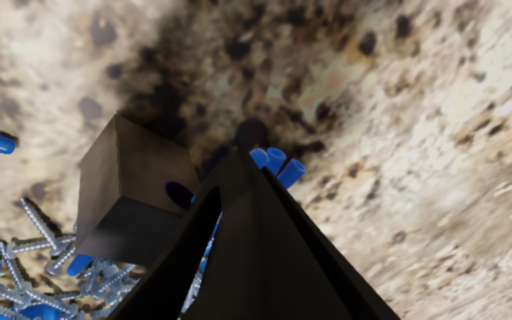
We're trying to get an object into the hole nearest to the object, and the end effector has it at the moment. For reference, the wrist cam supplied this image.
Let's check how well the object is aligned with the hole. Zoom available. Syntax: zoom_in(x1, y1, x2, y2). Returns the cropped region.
zoom_in(150, 110, 310, 270)
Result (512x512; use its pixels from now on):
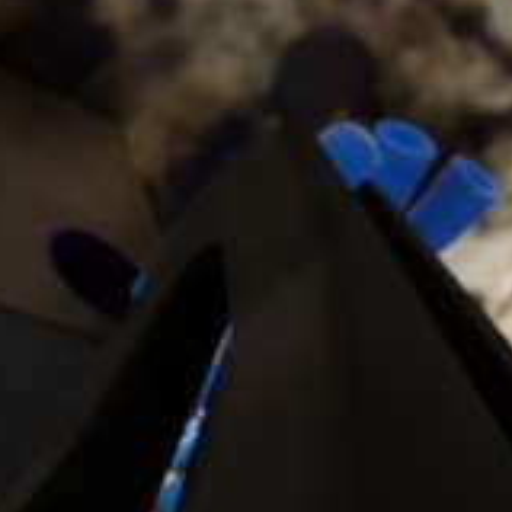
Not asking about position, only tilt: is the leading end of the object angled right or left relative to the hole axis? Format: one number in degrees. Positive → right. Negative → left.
-5.0
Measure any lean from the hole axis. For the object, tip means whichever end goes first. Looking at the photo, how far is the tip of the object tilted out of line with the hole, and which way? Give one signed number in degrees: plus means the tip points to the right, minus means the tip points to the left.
-5.0°
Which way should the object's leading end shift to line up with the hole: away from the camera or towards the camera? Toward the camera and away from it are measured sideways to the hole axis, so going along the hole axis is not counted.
Away
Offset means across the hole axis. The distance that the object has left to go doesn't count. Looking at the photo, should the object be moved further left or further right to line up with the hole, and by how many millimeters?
Further left, 7.8 mm
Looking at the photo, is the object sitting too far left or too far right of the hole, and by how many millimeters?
Too far right, 7.8 mm
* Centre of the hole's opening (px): [101, 273]
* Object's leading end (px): [167, 315]
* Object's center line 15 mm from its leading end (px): [269, 224]
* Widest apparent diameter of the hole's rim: 121 px
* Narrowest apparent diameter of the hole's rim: 59 px
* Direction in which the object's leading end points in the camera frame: [-0.71, 0.63, 0.30]
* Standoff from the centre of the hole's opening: 3.0 mm
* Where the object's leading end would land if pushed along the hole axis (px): [149, 334]
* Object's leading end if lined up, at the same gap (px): [119, 254]
